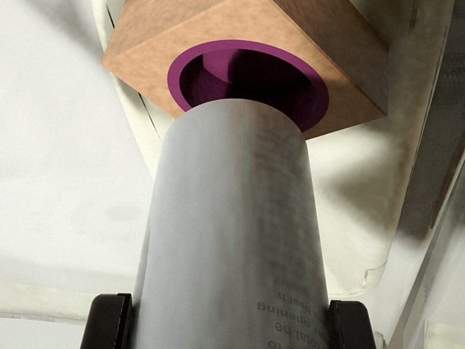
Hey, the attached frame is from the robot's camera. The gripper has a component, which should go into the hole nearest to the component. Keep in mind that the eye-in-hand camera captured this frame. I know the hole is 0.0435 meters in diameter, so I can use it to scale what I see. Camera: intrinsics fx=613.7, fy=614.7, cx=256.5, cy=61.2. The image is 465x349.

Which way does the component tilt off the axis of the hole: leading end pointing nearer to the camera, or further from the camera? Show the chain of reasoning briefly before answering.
If it were straight, the component would be seen about 60° from end-on
It's seen about 40° from end-on
Its rear end leans 60 - 40 = 20° nearer to the camera, so its leading end points further from the camera
=> further
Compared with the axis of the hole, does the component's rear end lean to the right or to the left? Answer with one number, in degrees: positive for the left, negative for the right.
-6
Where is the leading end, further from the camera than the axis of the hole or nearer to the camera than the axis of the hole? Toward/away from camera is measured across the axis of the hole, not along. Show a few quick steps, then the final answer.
Leading end at [234, 159], hole at [247, 94]
Gap along the axis ≈ 27.1 mm
Pushed straight in, it lands at [249, 82]
Its miss has a component of 12.0 px nearer to the camera
Scale that way ≈ 1.91 px/mm
Offset = 12.0 / 1.91 = 6.3 mm
=> nearer
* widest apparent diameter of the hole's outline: 139 px
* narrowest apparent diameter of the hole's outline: 81 px
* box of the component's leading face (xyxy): [160, 98, 308, 213]
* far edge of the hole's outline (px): [240, 130]
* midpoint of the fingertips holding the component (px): [230, 320]
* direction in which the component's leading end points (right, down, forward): [-0.02, -0.51, 0.86]
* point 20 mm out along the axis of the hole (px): [236, 148]
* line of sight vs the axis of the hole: 54°
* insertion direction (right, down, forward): [0.14, -0.77, 0.63]
